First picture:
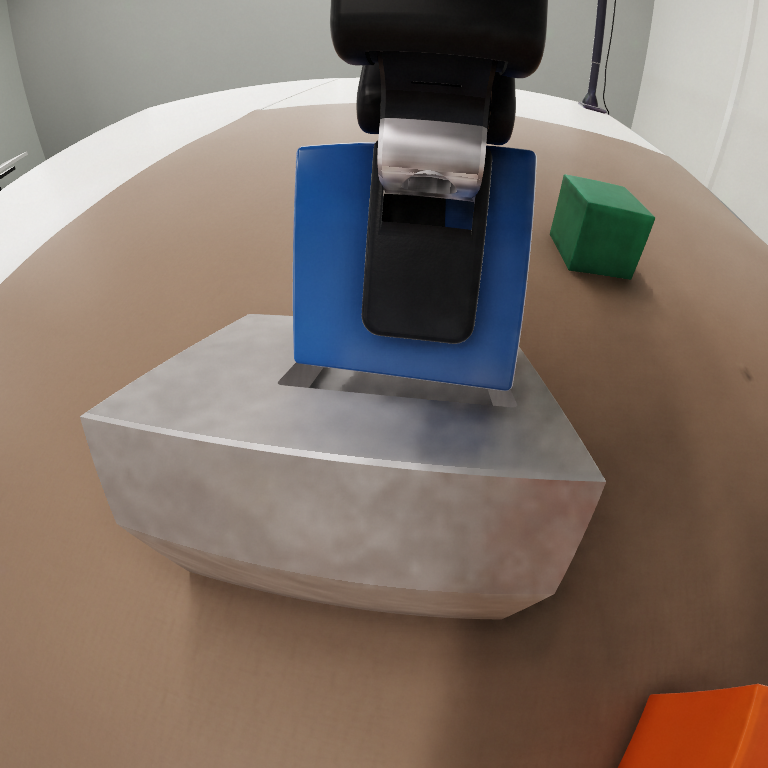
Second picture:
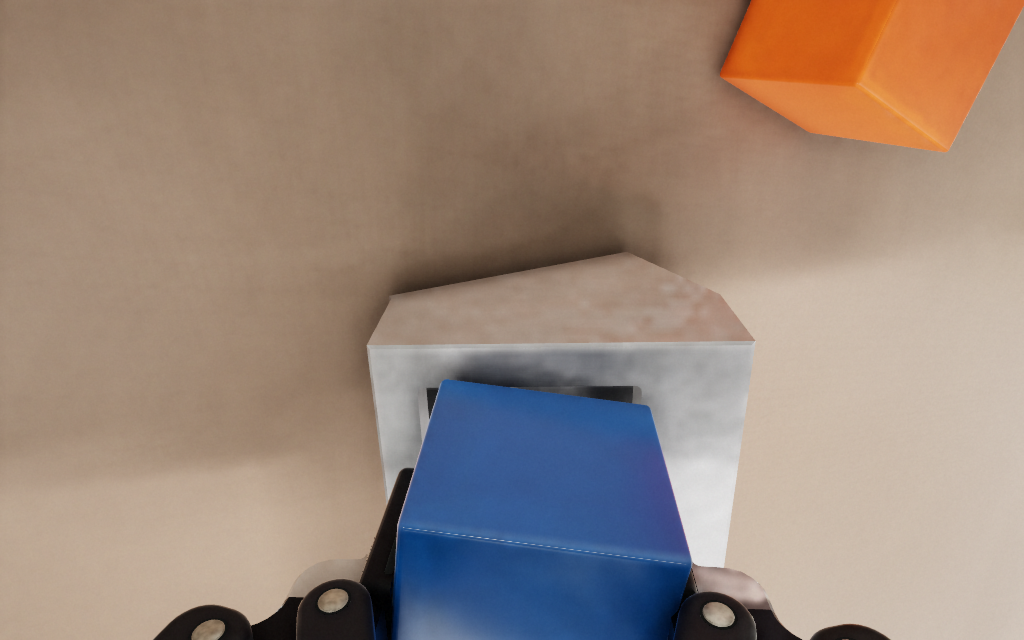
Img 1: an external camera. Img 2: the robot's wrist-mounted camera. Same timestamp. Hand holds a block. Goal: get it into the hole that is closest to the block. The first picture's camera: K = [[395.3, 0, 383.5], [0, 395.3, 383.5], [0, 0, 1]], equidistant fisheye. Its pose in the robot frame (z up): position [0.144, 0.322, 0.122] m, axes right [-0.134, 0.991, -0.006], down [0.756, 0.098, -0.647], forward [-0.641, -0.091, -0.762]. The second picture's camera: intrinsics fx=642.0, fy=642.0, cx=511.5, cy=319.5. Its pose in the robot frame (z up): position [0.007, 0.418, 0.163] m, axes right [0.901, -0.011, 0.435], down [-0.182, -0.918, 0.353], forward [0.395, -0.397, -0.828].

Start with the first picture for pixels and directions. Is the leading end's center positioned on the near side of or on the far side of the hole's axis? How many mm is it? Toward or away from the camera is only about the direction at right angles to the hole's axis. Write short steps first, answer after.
The first picture: leading end at (416, 348), hole at (403, 356)
The second picture: leading end at (532, 474), hole at (530, 479)
Let g be the gap along the axis, d the offset away from the first picture's camera, and s the offset to the right in the first picture
s ≈ 3.3 mm
In the first picture it looks 2.3 mm out along the axis: 0.95 g + 0.32 d - 0.01 s = 2.3
In the second picture it looks 0.6 mm across the axis (right is positive): -1.0 d - 0.03 s = 0.6
Solving: g = 2.7 mm, d = -0.7 mm
Final answer: 0.7 mm to the near side
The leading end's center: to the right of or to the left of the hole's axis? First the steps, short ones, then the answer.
Leading end at (416, 348), hole at (403, 356)
Gap along the axis ≈ 2.7 mm
Pushed straight in, it lands at (415, 358)
Its miss has a component of 12.1 px right
Scale that way ≈ 3.67 px/mm
Offset = 12.1 / 3.67 = 3.3 mm
Final answer: right
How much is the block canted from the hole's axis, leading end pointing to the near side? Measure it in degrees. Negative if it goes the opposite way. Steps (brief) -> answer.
Leading end at (416, 348)
10 mm back along its center line: (418, 312)
If it were straight, that would be at (419, 312)
The difference has a component of 0.2 px to the far side
At about 0.8 px/mm, that's 0.2 / 0.8 = 0.2 mm
Its rear end leans asin(0.2 / 10) = 1° that way, so its leading end points to the near side
Final answer: 1
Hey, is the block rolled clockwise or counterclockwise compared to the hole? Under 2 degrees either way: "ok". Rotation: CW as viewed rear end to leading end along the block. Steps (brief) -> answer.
Across its leading end, its midline runs from (330, 339) to (507, 360)
Matched to the hole, that would run from (327, 342) to (505, 356)
So it's rolled about 8° clockwise
Final answer: clockwise
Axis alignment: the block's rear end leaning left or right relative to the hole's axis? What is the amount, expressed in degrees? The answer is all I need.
1 degree left
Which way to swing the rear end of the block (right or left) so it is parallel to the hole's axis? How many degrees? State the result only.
1 degree right
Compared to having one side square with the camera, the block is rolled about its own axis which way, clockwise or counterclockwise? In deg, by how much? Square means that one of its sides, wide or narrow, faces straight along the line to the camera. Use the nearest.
9 degrees clockwise
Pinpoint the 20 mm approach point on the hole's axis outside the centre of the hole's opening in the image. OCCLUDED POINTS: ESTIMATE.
(408, 283)
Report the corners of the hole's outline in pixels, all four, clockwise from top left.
(331, 325), (486, 339), (518, 407), (275, 384)
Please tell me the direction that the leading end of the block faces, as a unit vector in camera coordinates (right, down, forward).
[-0.05, 0.93, 0.36]
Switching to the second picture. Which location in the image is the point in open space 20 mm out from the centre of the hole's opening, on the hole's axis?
(530, 534)
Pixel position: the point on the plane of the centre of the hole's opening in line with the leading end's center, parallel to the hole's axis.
(532, 468)
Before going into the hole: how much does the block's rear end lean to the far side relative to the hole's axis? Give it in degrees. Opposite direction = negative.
1
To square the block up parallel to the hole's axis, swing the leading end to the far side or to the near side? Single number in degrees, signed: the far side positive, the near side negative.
1
